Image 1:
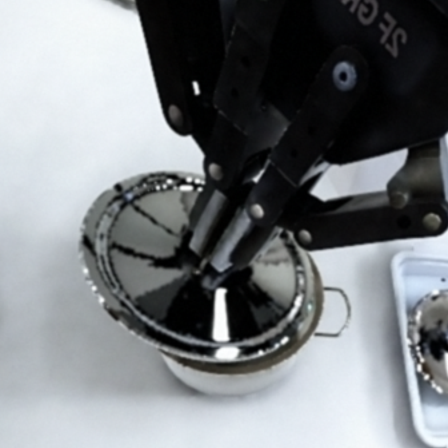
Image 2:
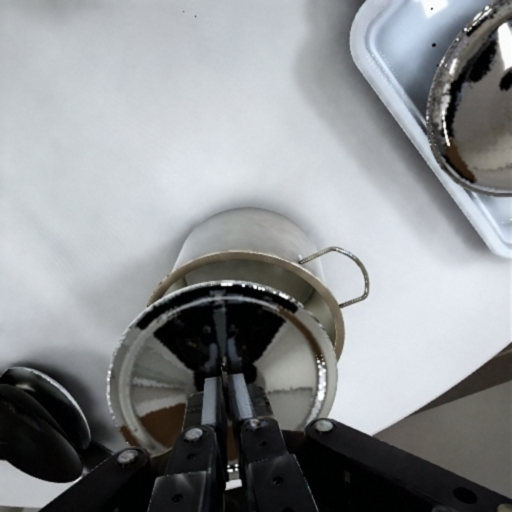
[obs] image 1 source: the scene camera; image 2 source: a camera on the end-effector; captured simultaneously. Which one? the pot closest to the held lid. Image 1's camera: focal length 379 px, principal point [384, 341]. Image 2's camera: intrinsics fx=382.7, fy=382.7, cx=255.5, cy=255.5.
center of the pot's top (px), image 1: [234, 287]
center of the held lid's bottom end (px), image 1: [214, 262]
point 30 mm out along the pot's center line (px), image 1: [234, 256]
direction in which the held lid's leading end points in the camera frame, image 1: [-0.56, 0.38, 0.73]
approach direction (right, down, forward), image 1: [-0.34, 0.36, 0.87]
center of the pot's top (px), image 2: [243, 340]
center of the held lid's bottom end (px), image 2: [226, 386]
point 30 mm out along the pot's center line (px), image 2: [239, 387]
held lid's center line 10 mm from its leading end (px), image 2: [227, 401]
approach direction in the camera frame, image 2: [0.03, -0.47, 0.88]
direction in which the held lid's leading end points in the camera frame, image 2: [-0.12, -0.28, 0.95]
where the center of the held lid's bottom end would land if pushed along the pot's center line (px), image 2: [230, 349]
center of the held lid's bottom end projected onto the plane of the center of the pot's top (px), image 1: [216, 286]
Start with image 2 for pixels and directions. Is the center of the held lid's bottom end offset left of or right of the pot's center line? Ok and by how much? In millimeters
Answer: 5.6 mm left
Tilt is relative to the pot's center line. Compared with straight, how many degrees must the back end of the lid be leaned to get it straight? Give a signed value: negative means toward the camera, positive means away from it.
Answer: +13°
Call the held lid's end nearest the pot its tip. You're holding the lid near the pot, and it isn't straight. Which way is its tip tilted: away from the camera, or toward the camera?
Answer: away
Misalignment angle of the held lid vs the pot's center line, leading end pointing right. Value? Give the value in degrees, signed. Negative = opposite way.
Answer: -7
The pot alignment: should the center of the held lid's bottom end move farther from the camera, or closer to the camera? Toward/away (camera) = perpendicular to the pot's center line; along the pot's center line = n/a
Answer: closer
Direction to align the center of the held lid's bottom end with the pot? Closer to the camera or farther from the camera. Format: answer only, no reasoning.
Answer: closer
